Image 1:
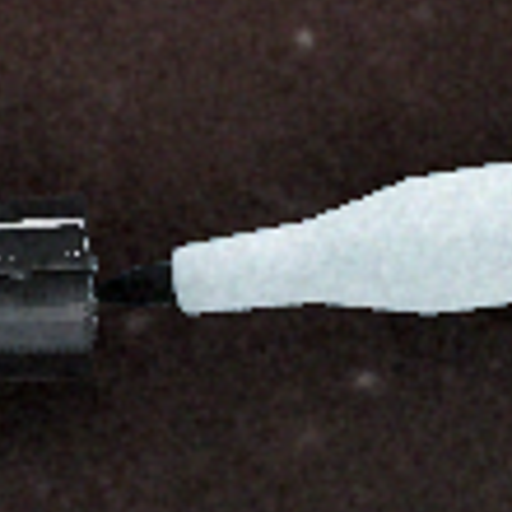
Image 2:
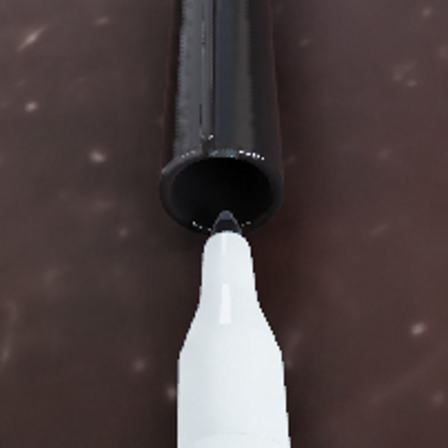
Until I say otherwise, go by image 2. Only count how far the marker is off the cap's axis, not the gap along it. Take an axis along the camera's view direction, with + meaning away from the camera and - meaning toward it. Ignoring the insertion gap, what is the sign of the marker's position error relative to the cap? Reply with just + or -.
+

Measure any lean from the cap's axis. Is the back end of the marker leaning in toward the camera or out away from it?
toward
